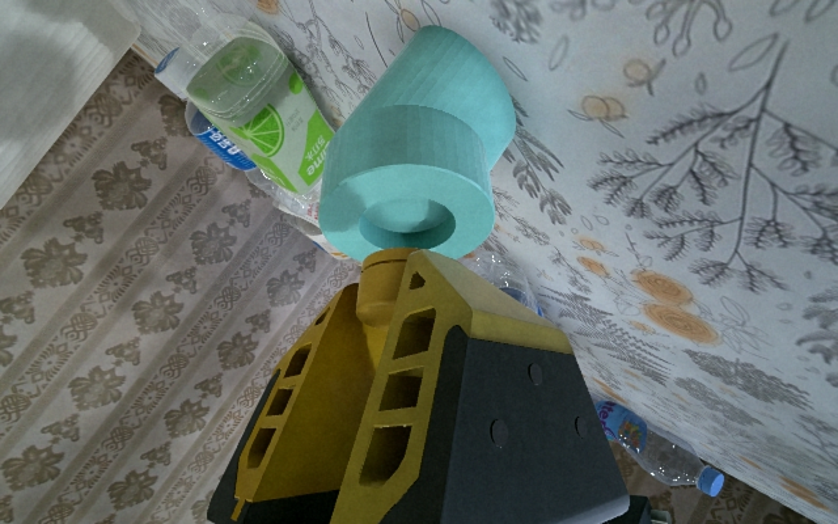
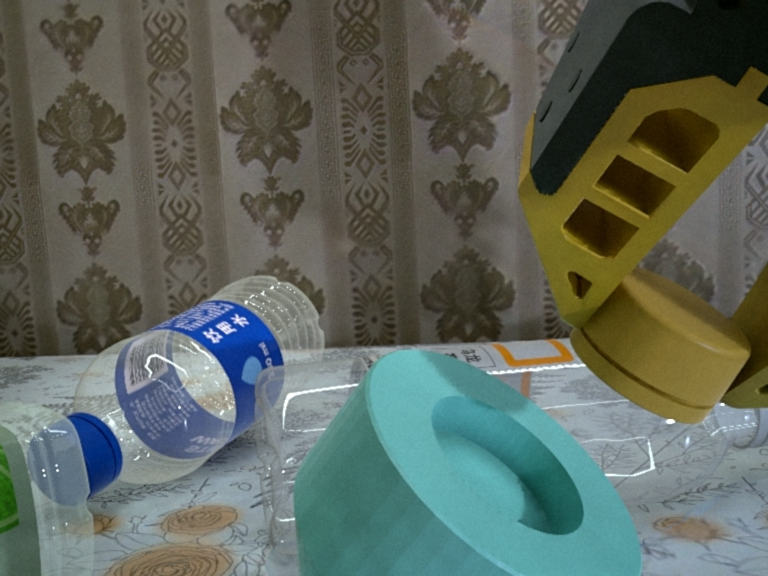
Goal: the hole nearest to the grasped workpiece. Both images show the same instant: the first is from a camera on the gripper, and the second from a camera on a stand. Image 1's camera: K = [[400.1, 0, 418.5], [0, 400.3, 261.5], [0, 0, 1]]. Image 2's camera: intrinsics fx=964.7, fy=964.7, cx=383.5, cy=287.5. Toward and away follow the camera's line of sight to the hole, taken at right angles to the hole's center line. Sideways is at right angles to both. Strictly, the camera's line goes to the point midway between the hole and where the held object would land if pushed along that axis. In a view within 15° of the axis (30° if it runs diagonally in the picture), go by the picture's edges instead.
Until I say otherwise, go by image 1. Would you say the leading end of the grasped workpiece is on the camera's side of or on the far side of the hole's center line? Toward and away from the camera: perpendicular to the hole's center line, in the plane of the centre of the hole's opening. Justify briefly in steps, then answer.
Image 1: leading end at (411, 269), hole at (407, 227)
Image 2: leading end at (636, 374), hole at (508, 461)
Let g be the gap along the axis, d the offset away from image 1's camera, and s the offset to the right in image 1
s ≈ 1.0 mm
In image 1 it looks 12.8 mm out along the axis: 0.82 g + 0.57 d = 12.8
In image 2 it looks 28.9 mm out along the axis: 0.9 g - 0.39 d - 0.2 s = 28.9
Solving: g = 25.9 mm, d = -14.8 mm
Final answer: Camera's side
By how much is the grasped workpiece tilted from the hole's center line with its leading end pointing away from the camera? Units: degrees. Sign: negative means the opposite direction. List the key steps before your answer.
Leading end at (411, 269)
10 mm back along its center line: (408, 300)
If it were straight, that would be at (411, 300)
The difference has a component of 1.0 px away from the camera
At about 1.42 px/mm, that's 1.0 / 1.42 = 0.7 mm
Its back end leans asin(0.7 / 10) = 4° that way, so its leading end points towards the camera
Final answer: -4
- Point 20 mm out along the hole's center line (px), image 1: (408, 275)
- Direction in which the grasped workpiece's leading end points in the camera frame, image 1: [0.07, -0.90, 0.43]
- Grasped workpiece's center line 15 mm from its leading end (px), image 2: (679, 311)
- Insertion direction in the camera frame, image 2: [-0.54, 0.75, 0.38]
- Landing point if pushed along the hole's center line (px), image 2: (555, 466)
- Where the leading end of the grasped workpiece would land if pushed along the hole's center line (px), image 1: (409, 201)
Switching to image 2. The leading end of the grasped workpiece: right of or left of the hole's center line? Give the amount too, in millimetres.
Right, 7.5 mm
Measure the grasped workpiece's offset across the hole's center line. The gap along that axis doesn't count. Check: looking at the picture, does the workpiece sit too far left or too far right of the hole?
Too far right
